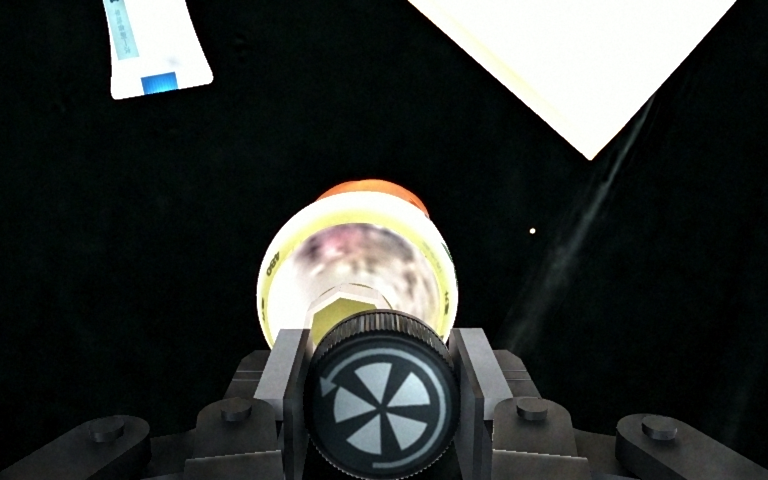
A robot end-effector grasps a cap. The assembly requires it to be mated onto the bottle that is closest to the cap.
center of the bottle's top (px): (348, 341)
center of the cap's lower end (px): (381, 379)
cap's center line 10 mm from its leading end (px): (381, 396)

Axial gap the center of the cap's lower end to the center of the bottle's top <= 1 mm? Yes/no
no
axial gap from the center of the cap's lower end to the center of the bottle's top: 26.3 mm
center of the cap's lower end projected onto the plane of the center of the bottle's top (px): (382, 346)
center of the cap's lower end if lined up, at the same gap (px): (342, 372)

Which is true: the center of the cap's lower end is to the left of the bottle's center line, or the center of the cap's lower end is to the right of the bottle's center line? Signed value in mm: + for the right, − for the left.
8.5

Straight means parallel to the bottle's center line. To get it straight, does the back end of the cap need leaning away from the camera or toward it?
Toward the camera

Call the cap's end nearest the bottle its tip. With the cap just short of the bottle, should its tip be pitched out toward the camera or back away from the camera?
Back away from the camera
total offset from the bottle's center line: 8.6 mm
